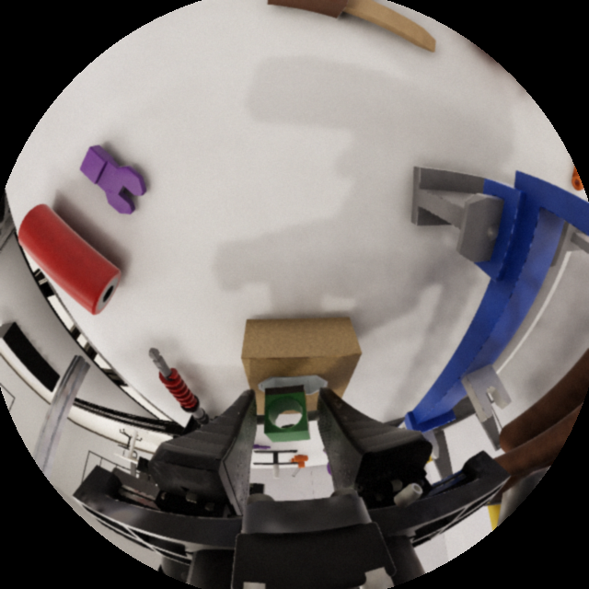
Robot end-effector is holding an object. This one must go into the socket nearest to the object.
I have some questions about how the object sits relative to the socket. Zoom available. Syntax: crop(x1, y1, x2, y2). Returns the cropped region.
crop(230, 340, 360, 470)
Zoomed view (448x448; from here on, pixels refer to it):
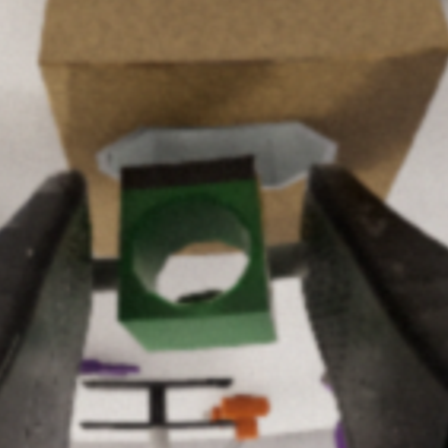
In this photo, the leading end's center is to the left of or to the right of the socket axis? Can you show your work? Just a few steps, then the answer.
Leading end at [196, 186], socket at [217, 161]
Gap along the axis ≈ 3.6 mm
Pushed straight in, it lands at [195, 168]
Its miss has a component of 22.9 px to the left
Scale that way ≈ 5.78 px/mm
Offset = 22.9 / 5.78 = 4.0 mm
So: Left
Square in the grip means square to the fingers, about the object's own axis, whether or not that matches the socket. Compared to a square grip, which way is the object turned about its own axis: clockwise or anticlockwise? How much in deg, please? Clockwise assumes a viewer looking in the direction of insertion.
Anticlockwise, 9°
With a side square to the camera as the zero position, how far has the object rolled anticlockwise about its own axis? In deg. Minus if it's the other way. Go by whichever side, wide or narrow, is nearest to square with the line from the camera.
8
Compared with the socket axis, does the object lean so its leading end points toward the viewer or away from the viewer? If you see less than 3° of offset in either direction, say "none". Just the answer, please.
none
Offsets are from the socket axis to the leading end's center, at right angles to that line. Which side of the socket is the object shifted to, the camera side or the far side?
The far side, 2.3 mm.
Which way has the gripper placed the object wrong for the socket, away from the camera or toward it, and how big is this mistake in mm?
Away from the camera, 2.3 mm.
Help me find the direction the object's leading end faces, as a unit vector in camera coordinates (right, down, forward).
[-0.06, -0.59, 0.80]
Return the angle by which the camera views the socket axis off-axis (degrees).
62°
